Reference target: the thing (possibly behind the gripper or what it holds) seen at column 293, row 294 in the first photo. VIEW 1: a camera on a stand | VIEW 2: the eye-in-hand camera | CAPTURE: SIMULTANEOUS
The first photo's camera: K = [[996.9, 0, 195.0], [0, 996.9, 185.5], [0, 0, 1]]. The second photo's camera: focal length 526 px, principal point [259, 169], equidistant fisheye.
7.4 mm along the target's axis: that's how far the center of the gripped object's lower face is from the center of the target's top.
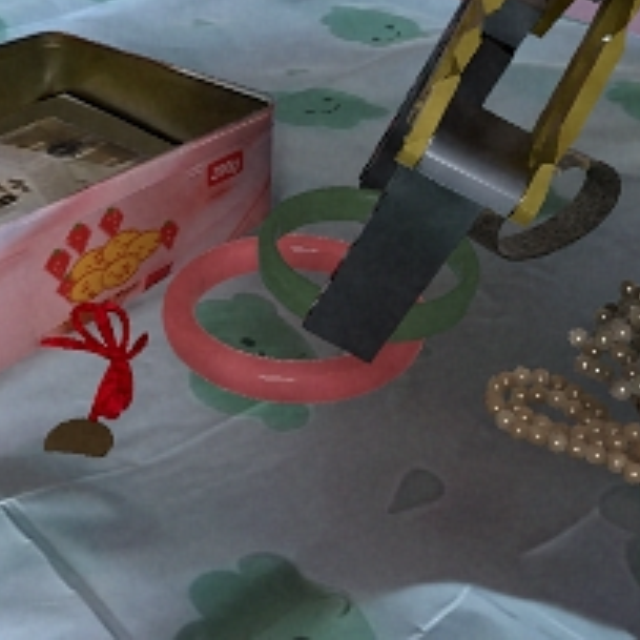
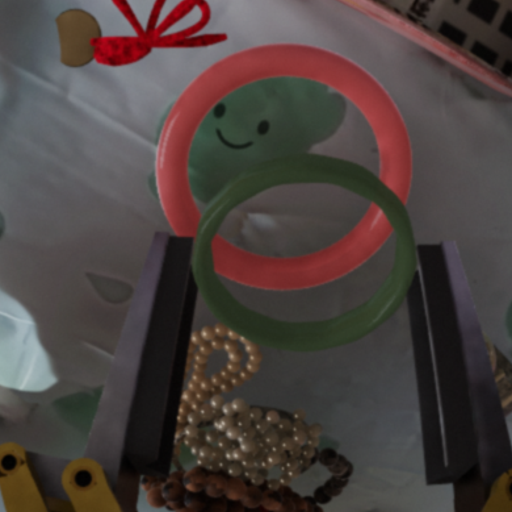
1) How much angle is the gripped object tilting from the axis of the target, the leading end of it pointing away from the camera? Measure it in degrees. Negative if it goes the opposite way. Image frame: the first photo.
3.4
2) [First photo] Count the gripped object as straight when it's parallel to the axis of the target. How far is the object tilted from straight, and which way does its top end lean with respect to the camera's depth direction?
3.4 degrees, top end toward the camera
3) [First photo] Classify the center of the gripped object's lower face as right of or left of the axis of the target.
right
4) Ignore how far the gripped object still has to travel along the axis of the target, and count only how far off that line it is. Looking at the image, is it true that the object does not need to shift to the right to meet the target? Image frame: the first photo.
Yes
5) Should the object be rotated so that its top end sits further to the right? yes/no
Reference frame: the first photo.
no
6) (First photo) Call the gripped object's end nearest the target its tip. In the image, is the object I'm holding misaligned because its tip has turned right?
No
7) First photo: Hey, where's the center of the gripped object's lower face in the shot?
[363, 275]
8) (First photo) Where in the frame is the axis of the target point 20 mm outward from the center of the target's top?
[294, 240]
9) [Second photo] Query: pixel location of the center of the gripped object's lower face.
[304, 250]
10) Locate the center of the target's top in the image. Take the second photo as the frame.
[285, 179]
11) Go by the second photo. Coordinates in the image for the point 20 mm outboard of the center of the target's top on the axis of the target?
[289, 203]
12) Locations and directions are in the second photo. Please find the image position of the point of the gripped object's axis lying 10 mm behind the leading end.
[305, 268]
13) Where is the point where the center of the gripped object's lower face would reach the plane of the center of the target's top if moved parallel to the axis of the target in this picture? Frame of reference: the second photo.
[302, 240]
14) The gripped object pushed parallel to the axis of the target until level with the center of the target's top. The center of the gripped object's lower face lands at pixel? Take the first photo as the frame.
[361, 294]
